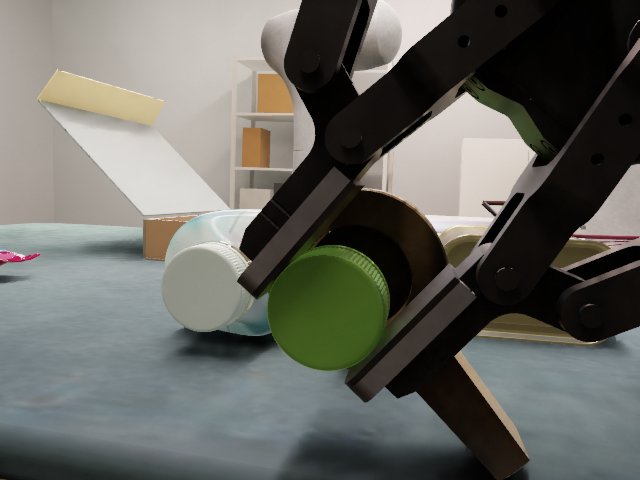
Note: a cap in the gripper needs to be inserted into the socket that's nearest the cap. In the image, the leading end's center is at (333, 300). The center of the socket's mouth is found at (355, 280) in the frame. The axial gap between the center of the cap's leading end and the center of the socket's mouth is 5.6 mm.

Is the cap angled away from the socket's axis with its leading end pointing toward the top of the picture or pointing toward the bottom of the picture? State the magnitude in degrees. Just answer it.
Up, 1°
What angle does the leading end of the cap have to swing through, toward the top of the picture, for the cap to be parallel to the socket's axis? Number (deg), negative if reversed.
-1
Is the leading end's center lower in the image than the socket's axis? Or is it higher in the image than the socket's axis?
Lower
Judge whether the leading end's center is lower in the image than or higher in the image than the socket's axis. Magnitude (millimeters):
Lower, 4.6 mm
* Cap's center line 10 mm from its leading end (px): (328, 308)
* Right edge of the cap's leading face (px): (390, 302)
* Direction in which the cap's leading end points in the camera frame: [0.17, -0.10, 0.98]
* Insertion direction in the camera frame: [0.17, -0.09, 0.98]
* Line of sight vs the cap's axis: 15°
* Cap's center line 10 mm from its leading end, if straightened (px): (328, 307)
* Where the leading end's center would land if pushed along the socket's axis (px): (336, 296)
